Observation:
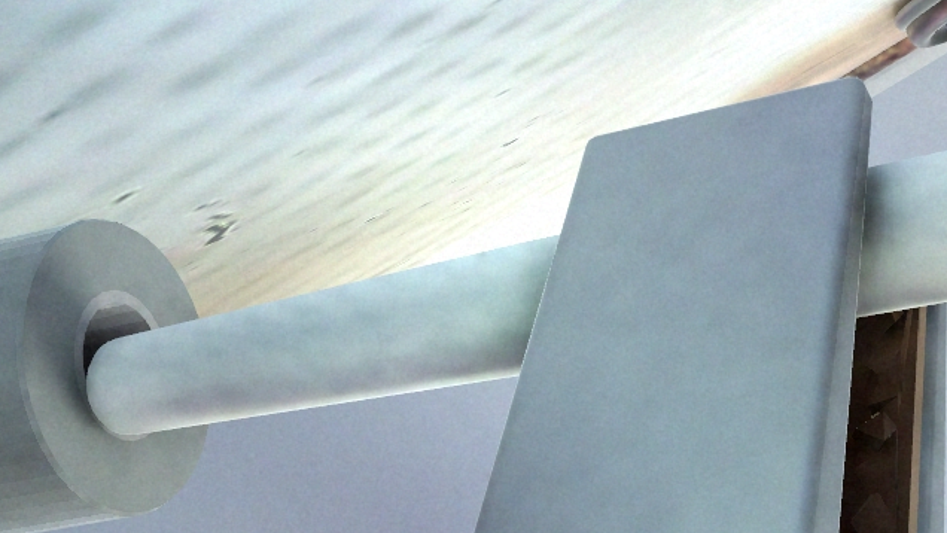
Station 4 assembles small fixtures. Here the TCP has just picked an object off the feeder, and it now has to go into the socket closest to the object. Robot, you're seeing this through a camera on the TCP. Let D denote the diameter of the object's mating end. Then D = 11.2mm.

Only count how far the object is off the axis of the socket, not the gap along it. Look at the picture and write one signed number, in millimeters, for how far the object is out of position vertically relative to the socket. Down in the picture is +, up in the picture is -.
+2.2 mm
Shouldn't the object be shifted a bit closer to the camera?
No
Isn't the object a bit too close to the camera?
Yes
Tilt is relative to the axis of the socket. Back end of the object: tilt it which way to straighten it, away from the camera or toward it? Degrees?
Away from the camera, 3°
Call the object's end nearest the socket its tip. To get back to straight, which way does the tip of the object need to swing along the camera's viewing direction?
Toward the camera
